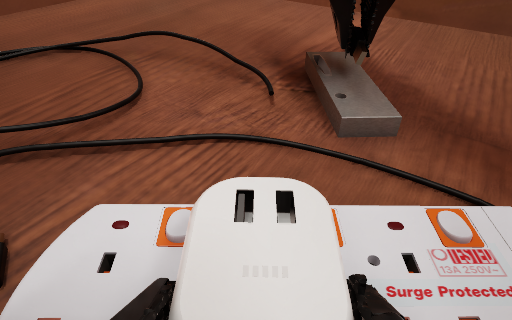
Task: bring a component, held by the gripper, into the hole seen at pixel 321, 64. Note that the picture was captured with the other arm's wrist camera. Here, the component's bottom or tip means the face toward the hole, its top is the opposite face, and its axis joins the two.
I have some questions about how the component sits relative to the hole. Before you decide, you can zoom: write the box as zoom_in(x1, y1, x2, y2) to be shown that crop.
zoom_in(280, 0, 410, 130)
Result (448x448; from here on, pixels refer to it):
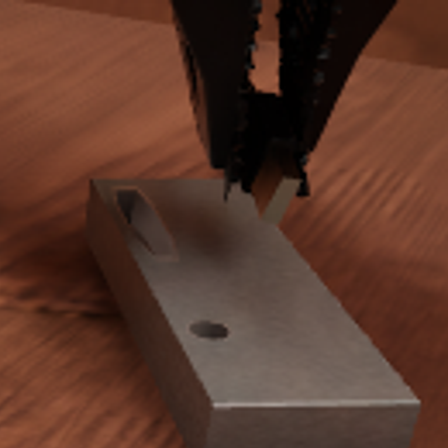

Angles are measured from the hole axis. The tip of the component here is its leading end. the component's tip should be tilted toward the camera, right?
yes

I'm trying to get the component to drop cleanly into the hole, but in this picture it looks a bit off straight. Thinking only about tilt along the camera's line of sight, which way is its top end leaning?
Toward the camera

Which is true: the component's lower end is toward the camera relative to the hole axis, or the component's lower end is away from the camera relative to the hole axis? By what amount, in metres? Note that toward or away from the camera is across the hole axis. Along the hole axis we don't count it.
Hard to tell from this view: somewhere between 0.0110 m toward and 0.0010 m toward. A closer look or another angle would help.

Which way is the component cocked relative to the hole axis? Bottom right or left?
Left

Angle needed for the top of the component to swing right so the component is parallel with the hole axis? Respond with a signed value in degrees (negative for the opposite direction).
-14
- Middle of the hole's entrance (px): (144, 221)
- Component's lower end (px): (246, 169)
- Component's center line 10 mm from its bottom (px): (264, 133)
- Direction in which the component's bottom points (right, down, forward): [-0.20, 0.58, 0.79]
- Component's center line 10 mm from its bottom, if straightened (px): (254, 127)
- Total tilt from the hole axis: 19 deg
